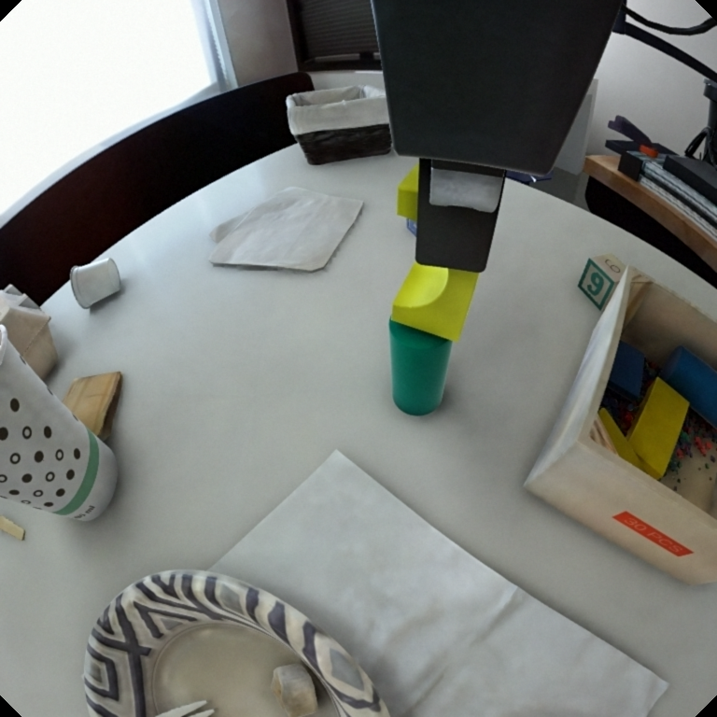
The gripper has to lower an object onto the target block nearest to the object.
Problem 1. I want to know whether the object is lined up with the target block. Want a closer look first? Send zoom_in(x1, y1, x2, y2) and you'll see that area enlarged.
zoom_in(360, 220, 510, 370)
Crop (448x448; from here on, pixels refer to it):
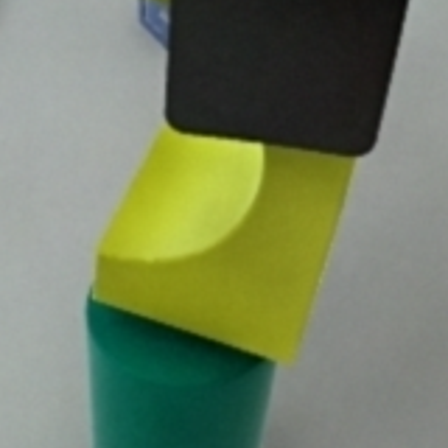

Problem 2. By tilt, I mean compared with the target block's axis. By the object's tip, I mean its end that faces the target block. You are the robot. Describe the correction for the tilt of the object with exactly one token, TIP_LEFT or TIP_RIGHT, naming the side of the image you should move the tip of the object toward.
TIP_RIGHT

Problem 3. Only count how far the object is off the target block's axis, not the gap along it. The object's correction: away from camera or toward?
Toward the camera.

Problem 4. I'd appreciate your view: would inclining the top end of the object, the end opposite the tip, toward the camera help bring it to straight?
No

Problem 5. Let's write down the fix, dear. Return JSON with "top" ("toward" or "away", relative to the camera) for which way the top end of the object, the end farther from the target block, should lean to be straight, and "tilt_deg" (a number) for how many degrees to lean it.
{"top": "away", "tilt_deg": 2.0}

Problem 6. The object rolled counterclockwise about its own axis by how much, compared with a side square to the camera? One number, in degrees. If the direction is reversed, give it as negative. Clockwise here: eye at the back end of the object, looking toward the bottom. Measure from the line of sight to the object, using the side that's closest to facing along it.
-8.5
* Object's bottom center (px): x=221, y=262
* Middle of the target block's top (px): x=184, y=306
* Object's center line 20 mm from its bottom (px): x=241, y=158
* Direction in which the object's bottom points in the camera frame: [0.04, 0.56, 0.83]
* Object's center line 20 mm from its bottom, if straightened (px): x=229, y=153
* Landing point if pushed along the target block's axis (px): x=220, y=278
